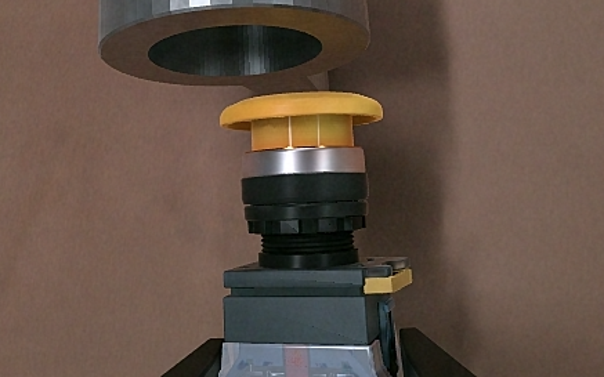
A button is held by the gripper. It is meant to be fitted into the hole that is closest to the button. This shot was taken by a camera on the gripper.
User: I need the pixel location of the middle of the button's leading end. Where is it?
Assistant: [300, 97]

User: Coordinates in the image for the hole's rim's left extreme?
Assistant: [149, 58]

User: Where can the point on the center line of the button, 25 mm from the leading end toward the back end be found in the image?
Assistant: [306, 202]

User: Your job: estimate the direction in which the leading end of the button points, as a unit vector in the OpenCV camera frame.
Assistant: [-0.05, -0.98, 0.21]

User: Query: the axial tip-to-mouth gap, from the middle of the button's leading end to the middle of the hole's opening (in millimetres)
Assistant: 11

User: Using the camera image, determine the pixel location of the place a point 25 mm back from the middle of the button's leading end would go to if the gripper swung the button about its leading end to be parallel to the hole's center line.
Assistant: [307, 202]

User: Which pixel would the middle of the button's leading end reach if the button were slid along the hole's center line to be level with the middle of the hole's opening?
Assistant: [297, 54]

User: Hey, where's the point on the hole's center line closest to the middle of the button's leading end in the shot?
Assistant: [237, 97]

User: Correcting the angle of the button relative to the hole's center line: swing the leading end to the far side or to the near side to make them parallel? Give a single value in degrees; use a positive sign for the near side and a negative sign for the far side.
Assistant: -5.2

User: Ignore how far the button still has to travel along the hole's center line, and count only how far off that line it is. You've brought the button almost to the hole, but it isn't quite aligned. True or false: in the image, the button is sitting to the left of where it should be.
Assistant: False
